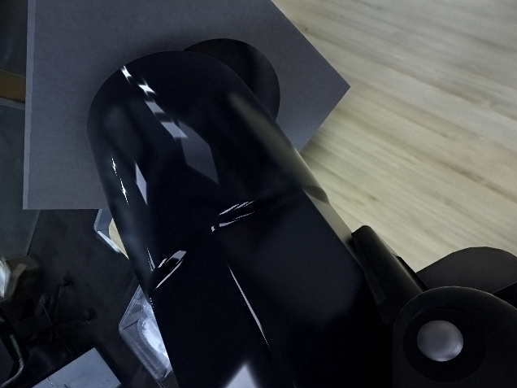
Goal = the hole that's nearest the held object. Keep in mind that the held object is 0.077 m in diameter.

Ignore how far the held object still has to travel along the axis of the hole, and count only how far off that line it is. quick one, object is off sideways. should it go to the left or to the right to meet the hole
to the right
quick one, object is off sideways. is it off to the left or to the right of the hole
to the left
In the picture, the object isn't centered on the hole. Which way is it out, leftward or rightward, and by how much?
Leftward, 21 mm
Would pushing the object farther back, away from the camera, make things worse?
No
